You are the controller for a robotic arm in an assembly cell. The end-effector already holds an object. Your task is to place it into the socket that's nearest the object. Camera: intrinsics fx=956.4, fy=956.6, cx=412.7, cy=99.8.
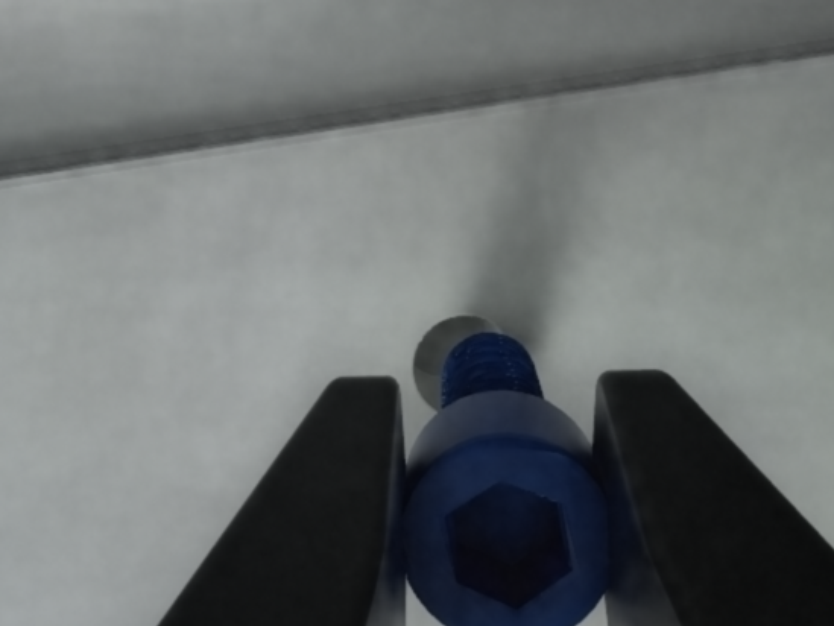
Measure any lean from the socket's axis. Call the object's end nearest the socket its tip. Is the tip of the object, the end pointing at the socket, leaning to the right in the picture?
Yes
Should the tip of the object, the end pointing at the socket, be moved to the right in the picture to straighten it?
No
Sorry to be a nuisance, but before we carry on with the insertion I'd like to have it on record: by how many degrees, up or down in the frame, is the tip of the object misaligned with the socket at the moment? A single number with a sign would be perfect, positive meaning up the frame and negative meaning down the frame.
+4.1°
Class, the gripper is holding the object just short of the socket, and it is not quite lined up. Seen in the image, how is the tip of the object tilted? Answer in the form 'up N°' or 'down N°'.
up 4.1°
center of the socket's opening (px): x=463, y=366
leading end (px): x=488, y=376
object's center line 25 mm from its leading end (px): x=503, y=512
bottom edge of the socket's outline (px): x=463, y=417
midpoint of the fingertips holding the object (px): x=479, y=434
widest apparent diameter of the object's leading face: 95 px
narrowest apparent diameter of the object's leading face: 91 px
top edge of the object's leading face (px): x=488, y=329
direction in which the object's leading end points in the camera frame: [0.04, -0.05, 1.00]
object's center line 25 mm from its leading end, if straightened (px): x=562, y=483
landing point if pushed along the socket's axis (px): x=482, y=367
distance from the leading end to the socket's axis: 1.7 mm
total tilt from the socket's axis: 9.2 degrees
